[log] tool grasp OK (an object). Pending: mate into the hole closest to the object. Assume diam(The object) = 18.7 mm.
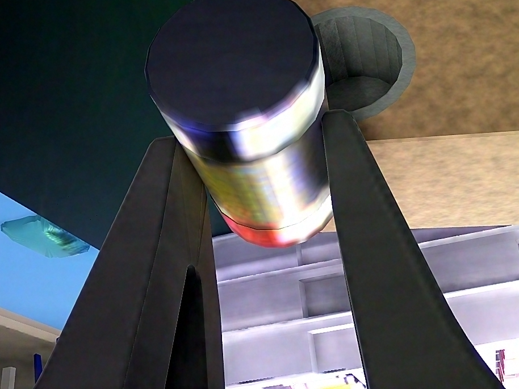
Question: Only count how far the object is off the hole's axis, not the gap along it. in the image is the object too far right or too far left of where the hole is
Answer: too far left
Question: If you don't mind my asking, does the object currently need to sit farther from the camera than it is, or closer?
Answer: farther
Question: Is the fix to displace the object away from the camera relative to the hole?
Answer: Yes
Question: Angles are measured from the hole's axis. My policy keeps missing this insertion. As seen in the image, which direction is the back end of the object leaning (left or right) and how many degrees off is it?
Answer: Right, 3.8 degrees
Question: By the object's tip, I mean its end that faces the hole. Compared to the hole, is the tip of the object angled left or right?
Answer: Left.
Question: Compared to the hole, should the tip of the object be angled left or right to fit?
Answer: Right.
